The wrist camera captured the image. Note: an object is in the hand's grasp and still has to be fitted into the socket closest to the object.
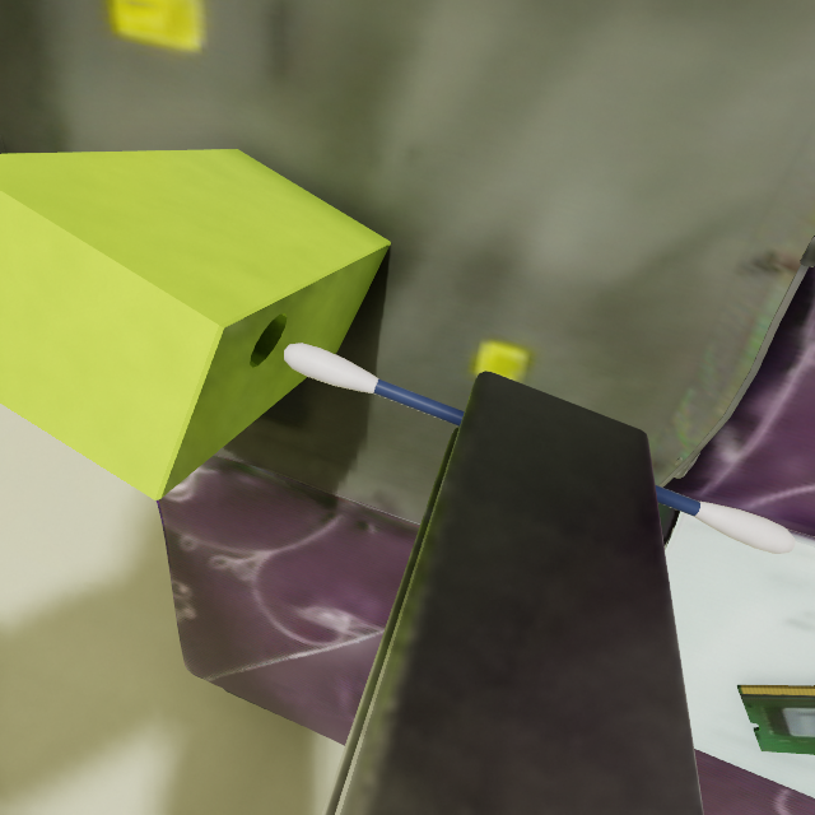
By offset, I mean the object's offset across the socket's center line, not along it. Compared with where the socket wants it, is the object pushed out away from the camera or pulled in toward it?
Pulled in
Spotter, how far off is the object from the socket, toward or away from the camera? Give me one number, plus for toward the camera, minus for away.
+5 mm
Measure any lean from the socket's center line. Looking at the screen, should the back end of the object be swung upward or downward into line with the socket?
downward
